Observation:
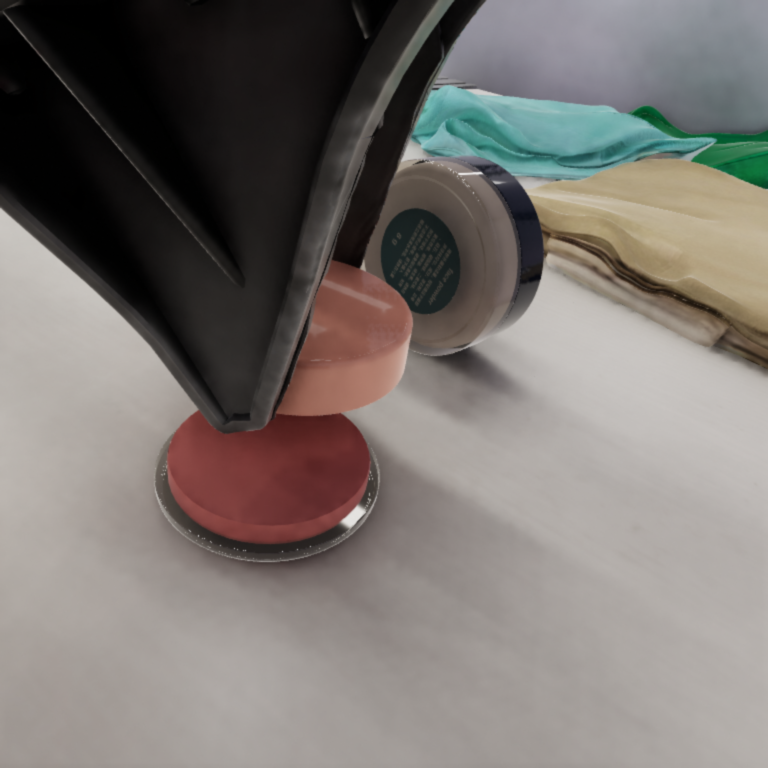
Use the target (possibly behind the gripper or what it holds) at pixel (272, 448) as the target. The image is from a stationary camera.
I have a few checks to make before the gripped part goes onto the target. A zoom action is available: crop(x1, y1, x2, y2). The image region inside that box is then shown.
crop(80, 160, 510, 590)
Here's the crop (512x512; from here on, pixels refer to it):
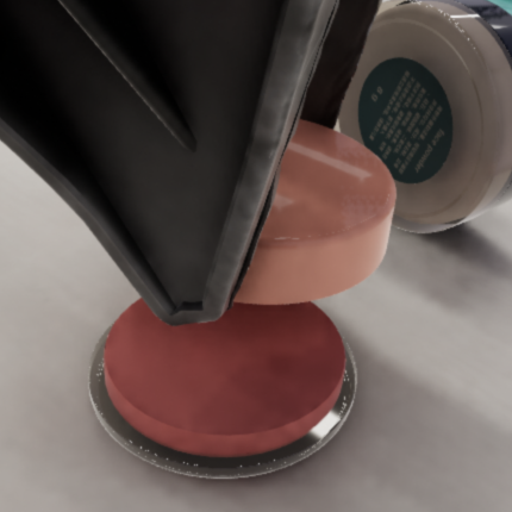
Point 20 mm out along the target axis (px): [234, 264]
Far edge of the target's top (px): [235, 274]
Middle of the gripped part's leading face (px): [258, 222]

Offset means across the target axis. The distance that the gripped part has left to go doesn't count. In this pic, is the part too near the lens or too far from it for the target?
Too far

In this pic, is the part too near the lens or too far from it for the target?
Too far
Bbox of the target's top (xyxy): [103, 273, 345, 434]
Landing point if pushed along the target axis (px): [252, 288]
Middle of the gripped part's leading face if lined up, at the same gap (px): [233, 274]
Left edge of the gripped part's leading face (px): [122, 210]
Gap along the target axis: 17.7 mm
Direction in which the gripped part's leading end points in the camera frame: [-0.16, 0.81, 0.57]
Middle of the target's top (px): [229, 343]
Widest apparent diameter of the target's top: 242 px
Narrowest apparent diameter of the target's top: 159 px
